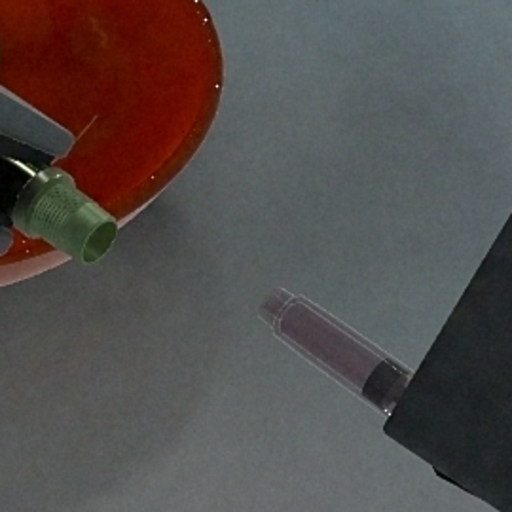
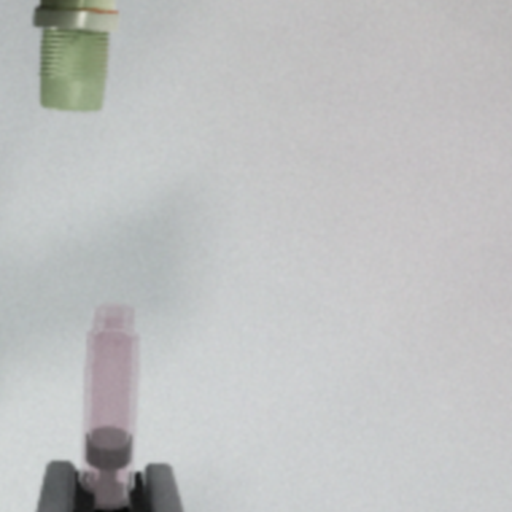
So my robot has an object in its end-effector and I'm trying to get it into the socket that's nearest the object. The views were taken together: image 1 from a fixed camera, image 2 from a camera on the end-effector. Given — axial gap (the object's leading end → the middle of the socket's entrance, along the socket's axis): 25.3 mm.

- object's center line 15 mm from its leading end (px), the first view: (349, 359)
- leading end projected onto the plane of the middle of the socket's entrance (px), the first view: (142, 214)
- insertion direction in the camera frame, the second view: [0.06, -0.99, -0.11]
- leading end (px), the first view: (269, 302)
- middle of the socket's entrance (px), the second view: (71, 107)
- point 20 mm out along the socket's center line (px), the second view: (64, 254)
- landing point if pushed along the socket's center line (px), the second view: (126, 117)
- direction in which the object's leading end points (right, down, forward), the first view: [-0.77, -0.52, 0.37]
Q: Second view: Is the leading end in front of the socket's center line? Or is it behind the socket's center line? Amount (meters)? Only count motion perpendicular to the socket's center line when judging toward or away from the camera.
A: 0.006 m in front
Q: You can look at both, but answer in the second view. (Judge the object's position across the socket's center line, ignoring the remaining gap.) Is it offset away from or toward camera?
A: Toward
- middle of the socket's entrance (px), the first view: (99, 242)
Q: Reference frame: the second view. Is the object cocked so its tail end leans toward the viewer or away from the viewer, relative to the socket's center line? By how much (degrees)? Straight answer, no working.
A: 1° away
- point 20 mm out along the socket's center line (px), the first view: (200, 313)
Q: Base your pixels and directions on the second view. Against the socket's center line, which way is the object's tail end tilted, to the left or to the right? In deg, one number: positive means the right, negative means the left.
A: 1
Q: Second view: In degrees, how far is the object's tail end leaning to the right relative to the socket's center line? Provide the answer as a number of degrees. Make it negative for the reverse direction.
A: 1
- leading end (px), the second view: (114, 310)
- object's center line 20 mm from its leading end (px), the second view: (109, 440)
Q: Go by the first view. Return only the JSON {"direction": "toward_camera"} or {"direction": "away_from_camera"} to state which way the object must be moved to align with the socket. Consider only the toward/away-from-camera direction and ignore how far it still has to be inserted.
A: {"direction": "toward_camera"}
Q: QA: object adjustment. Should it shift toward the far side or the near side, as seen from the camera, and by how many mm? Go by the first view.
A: Near side, 6 mm
